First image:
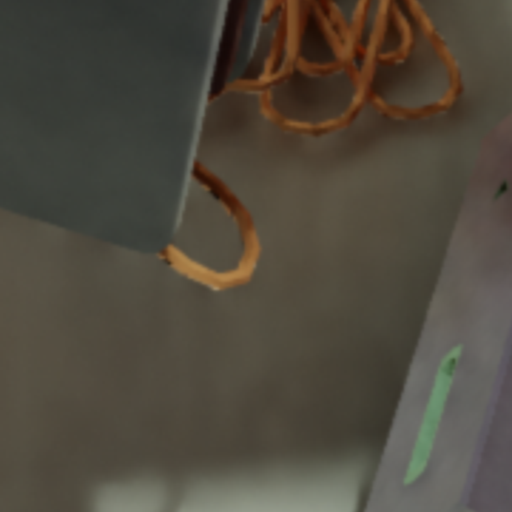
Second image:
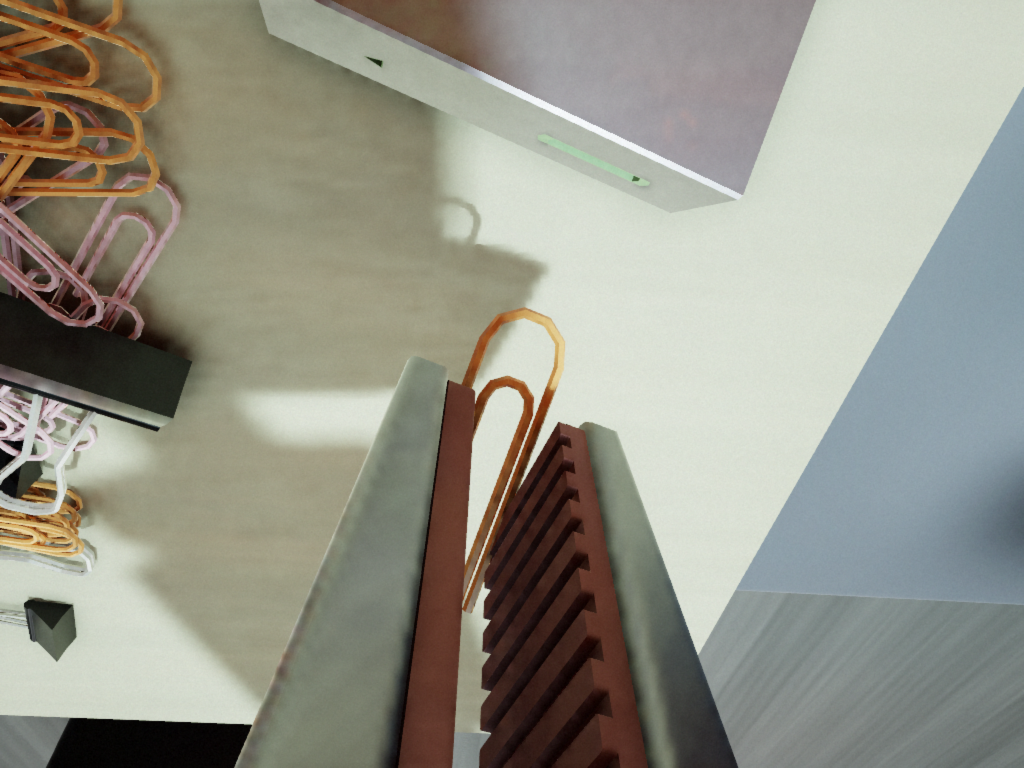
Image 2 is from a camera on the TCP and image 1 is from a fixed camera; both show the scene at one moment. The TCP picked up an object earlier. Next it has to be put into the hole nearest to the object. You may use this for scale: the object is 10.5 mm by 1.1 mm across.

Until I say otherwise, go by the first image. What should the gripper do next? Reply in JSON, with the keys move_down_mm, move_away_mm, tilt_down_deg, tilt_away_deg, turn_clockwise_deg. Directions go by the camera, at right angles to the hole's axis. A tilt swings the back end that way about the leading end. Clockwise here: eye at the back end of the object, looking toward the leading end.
{"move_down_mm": 1.5, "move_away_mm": 0.6, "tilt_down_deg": 4, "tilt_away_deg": 1, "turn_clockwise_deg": 4}
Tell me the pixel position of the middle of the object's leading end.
(254, 268)
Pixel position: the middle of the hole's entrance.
(433, 413)
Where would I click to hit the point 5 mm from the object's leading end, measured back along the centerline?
(202, 227)
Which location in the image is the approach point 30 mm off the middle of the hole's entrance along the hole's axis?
(111, 197)
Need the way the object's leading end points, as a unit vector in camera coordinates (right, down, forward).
[0.69, 0.58, 0.43]
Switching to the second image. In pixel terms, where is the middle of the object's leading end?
(537, 312)
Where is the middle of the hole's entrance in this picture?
(594, 161)
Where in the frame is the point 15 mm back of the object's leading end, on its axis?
(490, 436)
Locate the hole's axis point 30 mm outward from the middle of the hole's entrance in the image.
(505, 408)
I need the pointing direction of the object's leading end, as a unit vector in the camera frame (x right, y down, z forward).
[0.35, -0.94, 0.01]
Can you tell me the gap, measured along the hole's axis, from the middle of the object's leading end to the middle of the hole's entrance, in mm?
18.3
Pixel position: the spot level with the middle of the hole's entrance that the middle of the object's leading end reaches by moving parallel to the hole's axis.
(593, 156)
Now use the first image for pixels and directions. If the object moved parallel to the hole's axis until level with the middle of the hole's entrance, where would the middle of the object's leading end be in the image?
(446, 398)
